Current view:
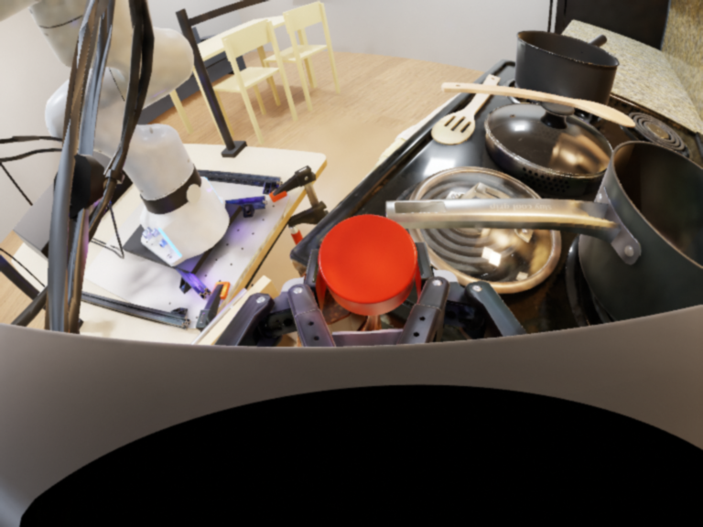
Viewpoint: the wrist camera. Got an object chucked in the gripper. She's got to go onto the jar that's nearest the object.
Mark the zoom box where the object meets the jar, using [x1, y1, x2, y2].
[250, 160, 550, 460]
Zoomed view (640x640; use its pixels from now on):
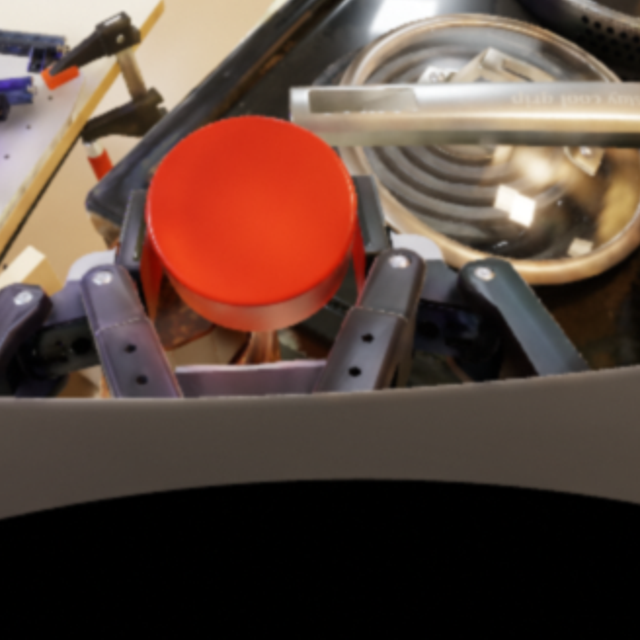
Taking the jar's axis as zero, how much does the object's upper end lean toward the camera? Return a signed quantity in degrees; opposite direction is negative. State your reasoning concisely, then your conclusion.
If it were straight, the object would be seen about 36° from end-on
It's seen about 20° from end-on
Its upper end leans 36 - 20 = 16° toward the camera, so its lower end points away from the camera
Final answer: 16
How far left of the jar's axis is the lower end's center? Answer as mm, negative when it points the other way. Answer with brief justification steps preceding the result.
Lower end at [256, 243], jar at [161, 282]
Gap along the axis ≈ 13.1 mm
Pushed straight on, it lands at [260, 267]
Its miss has a component of 99.2 px right
Scale that way ≈ 3.25 px/mm
Offset = 99.2 / 3.25 = 30.5 mm
Final answer: -30.5
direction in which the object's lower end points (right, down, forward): [0.11, 0.37, 0.92]
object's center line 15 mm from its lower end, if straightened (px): [251, 211]
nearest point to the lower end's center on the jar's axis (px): [152, 258]
